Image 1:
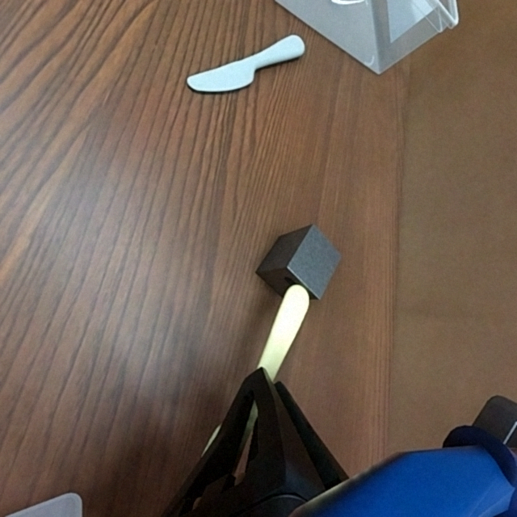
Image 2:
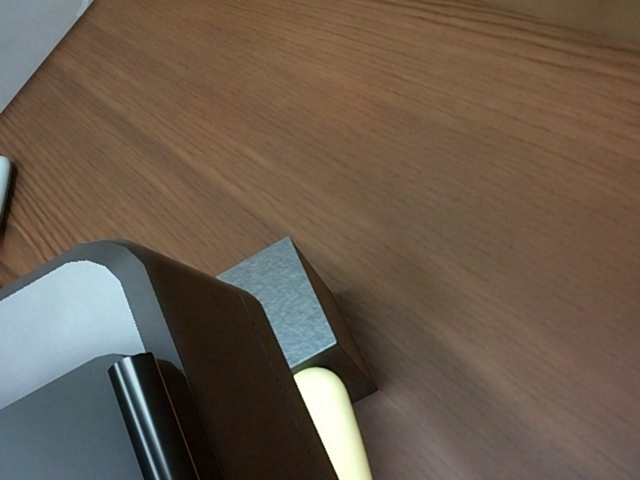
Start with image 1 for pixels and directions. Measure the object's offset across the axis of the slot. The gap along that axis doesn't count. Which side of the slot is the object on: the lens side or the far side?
the lens side
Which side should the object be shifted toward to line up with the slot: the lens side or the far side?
the far side
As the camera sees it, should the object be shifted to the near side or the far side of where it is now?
the far side
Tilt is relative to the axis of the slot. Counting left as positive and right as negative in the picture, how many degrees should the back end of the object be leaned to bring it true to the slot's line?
4°
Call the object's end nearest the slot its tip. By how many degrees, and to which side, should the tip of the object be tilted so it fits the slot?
4° to the right
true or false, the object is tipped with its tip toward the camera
false
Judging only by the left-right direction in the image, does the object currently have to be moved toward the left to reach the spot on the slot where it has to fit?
Yes
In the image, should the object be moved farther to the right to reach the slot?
No
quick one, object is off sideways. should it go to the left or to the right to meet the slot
to the left
